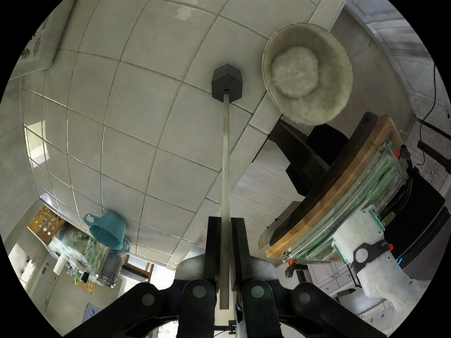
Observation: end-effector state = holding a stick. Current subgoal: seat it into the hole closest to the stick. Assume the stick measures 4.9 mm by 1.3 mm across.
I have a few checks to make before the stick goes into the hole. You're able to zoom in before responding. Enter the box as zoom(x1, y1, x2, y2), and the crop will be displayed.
zoom(170, 50, 270, 150)
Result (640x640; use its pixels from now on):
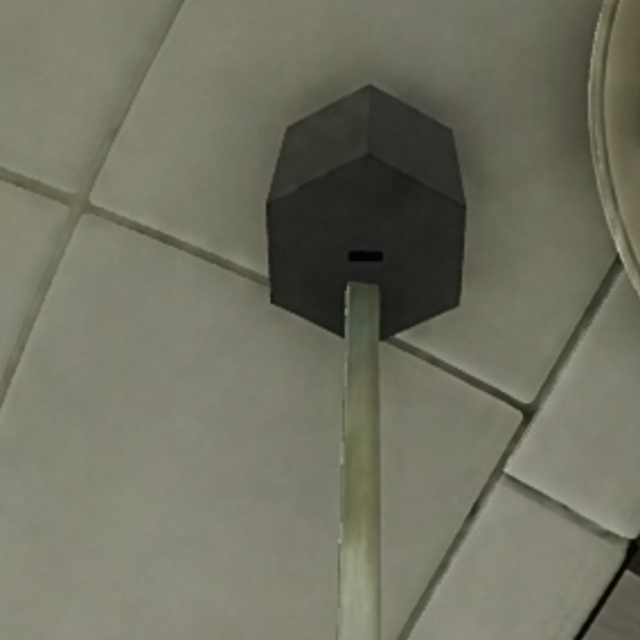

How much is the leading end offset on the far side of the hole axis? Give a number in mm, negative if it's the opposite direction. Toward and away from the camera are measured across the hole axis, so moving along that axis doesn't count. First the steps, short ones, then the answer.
Leading end at (362, 286), hole at (365, 256)
Gap along the axis ≈ 6.5 mm
Pushed straight in, it lands at (363, 269)
Its miss has a component of 12.7 px away from the camera
Scale that way ≈ 5.46 px/mm
Offset = 12.7 / 5.46 = 2.3 mm
=> 2.3

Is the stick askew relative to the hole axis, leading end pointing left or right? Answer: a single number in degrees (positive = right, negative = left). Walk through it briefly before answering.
Leading end at (362, 286)
50 mm back along its center line: (360, 507)
If it were straight, that would be at (355, 474)
The difference has a component of 6.6 px right
At about 8.36 px/mm, that's 6.6 / 8.36 = 0.8 mm
Its tail end leans asin(0.8 / 50) = 1° that way, so its leading end points left
=> -1

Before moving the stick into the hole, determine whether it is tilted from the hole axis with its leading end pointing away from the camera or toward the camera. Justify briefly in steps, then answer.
If it were straight, the stick would be seen about 27° from end-on
It's seen about 32° from end-on
Its tail end leans 32 - 27 = 5° away from the camera, so its leading end points toward the camera
=> toward

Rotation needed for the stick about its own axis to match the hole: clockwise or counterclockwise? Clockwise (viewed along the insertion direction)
counterclockwise

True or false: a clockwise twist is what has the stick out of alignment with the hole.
True

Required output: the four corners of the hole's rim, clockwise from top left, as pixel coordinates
(348, 250), (383, 251), (383, 262), (348, 261)

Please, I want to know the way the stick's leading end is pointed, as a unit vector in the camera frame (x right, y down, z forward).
[0.01, -0.86, 0.52]

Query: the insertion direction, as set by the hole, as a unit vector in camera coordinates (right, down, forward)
[0.02, -0.80, 0.60]

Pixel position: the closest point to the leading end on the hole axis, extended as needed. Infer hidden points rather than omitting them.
(364, 273)
